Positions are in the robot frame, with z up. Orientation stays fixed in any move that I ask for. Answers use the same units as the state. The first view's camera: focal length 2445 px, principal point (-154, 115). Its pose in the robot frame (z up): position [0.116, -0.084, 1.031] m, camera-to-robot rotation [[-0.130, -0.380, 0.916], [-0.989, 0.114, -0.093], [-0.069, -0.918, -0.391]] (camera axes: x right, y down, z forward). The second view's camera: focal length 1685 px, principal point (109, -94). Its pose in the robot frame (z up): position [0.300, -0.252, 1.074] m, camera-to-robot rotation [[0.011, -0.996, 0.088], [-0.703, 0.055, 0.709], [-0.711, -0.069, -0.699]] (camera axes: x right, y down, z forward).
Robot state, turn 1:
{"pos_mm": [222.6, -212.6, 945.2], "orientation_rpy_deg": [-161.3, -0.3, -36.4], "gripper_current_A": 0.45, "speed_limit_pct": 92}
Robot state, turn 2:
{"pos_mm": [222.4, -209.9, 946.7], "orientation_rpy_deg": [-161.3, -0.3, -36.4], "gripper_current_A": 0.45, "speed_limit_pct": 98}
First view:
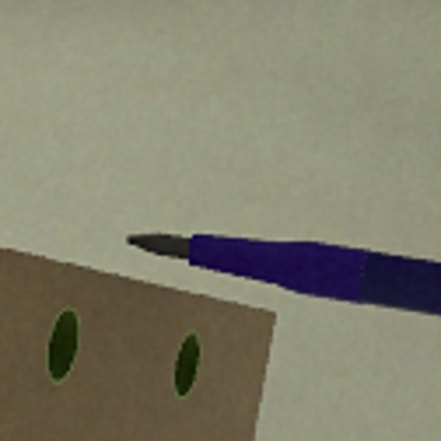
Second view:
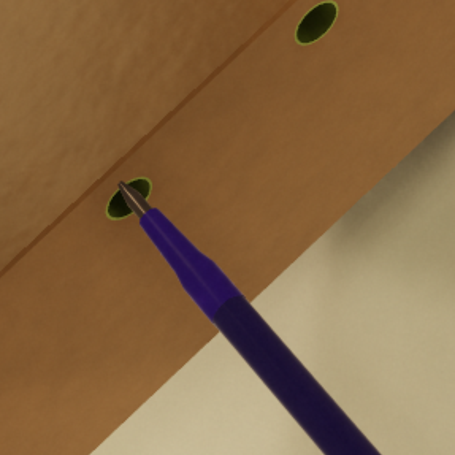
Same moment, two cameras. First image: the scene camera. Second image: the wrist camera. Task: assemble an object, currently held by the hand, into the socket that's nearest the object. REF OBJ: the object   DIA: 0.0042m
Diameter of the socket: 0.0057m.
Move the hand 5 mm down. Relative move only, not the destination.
[0.0, 0.0, -5.0]
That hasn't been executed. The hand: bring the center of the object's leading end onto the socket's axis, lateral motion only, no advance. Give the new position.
[218.0, -206.6, 939.3]
